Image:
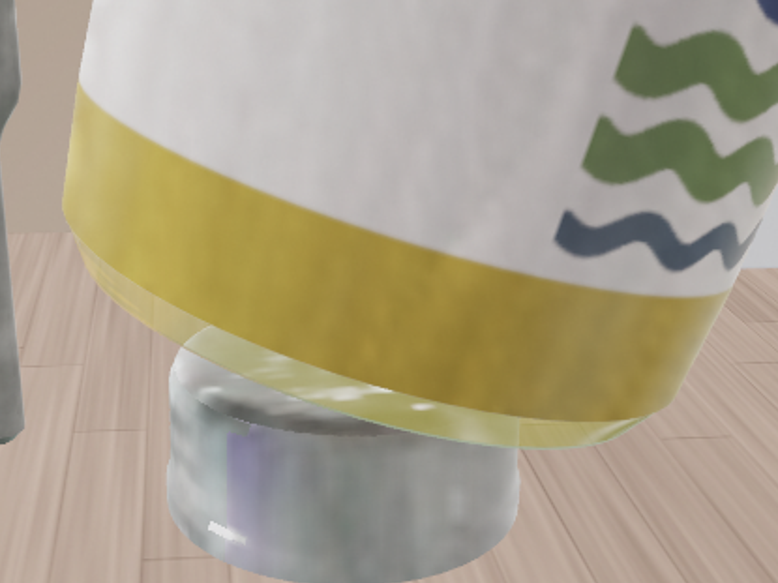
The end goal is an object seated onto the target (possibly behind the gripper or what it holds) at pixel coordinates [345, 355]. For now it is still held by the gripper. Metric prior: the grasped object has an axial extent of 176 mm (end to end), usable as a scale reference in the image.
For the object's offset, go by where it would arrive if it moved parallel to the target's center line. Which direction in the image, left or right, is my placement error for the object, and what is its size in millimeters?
Right, 1.9 mm
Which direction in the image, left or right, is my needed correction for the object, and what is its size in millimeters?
Left, 1.9 mm
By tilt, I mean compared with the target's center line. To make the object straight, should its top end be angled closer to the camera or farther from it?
It should be angled closer to the camera.
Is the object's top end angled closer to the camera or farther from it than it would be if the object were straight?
It's angled farther from the camera.
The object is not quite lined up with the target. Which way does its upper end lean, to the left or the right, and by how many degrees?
To the right, 15°
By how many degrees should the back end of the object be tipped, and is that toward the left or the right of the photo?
15°, toward the left.
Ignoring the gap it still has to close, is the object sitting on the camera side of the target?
Yes
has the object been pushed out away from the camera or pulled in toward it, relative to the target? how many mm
pulled in toward the camera, 10.0 mm
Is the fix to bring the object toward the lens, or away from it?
Away from the lens, 10.0 mm.
